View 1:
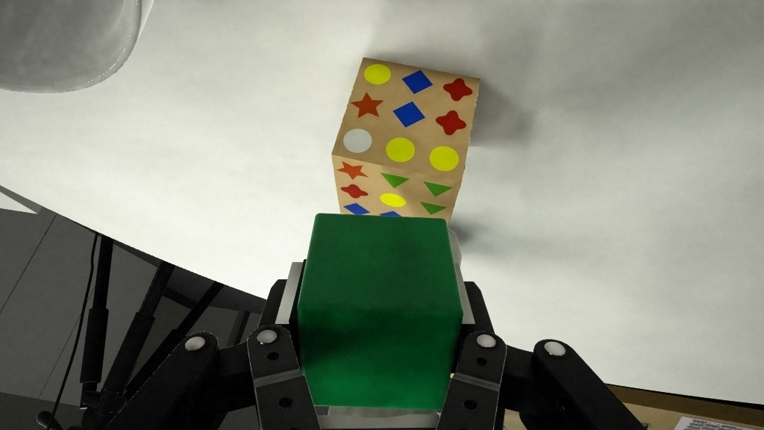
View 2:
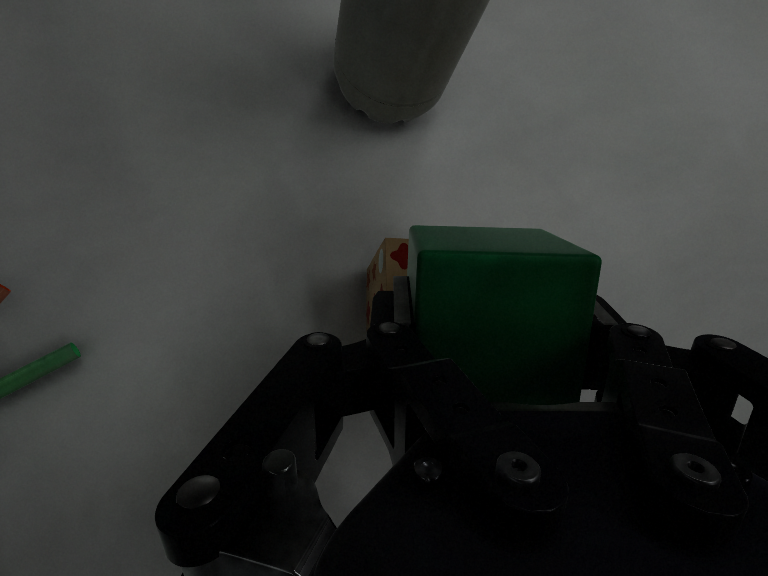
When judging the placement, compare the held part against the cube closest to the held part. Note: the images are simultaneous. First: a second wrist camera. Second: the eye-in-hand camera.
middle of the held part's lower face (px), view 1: (378, 263)
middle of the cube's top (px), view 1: (393, 200)
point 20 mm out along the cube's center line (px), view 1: (383, 240)
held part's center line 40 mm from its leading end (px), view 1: (377, 340)
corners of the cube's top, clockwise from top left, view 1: (329, 155), (462, 182), (445, 236), (339, 213)
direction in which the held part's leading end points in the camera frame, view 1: [0.00, -0.57, 0.82]
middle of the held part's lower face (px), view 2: (471, 290)
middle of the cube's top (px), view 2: (444, 295)
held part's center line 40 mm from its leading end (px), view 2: (494, 328)
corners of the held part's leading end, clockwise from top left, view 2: (409, 224), (543, 228), (528, 352), (404, 348)
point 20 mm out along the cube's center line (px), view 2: (459, 284)
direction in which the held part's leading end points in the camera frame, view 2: [0.00, -0.28, 0.96]
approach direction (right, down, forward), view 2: [-0.21, 0.23, 0.95]
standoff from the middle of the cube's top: 32.6 mm
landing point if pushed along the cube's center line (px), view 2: (443, 307)
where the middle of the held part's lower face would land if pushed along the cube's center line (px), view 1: (395, 194)
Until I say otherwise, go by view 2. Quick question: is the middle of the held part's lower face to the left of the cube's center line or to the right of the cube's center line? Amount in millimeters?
left, 0.5 mm
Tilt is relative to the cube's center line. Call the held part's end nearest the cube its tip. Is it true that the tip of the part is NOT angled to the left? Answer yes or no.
yes
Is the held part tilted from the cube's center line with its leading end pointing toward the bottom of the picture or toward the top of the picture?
up
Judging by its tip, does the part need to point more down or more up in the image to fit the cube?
down
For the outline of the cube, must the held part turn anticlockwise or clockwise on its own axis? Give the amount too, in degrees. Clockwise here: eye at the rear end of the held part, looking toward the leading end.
clockwise, 1°
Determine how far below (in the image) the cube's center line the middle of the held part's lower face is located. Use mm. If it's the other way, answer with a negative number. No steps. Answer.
5.5
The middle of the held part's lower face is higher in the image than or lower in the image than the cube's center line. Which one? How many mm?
lower, 5.5 mm
